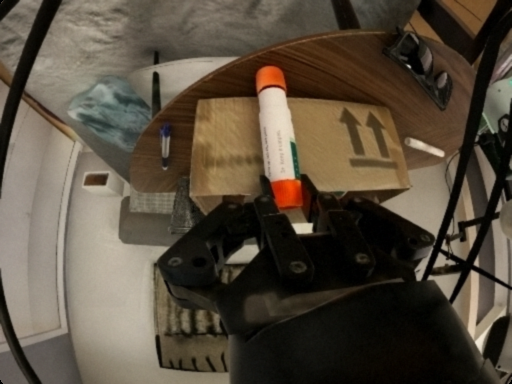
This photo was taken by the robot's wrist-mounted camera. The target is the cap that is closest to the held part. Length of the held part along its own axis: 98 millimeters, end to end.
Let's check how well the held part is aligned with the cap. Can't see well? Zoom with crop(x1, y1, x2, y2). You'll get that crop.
crop(180, 30, 340, 190)
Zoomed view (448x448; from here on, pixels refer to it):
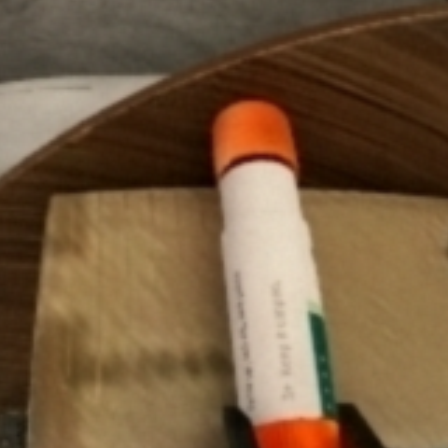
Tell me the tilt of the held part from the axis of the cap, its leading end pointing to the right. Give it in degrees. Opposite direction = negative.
-1
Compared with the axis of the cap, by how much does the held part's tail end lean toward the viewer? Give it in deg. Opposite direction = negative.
-6
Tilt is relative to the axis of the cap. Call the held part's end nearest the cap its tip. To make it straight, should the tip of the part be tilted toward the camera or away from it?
The tip should be tilted 6° away from the camera.
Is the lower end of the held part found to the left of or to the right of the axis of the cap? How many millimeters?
0 mm
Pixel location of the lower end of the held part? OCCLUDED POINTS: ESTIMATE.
[257, 183]
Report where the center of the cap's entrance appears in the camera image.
[257, 179]
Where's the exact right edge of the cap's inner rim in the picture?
[295, 175]
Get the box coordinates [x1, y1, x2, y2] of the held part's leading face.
[220, 161, 294, 203]
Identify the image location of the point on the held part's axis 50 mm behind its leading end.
[277, 327]
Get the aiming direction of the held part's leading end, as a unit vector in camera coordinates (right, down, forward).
[-0.09, -0.98, 0.18]
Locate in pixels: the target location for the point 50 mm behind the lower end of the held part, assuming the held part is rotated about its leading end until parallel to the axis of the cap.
[274, 320]
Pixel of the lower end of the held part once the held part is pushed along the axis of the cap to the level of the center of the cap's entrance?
[257, 179]
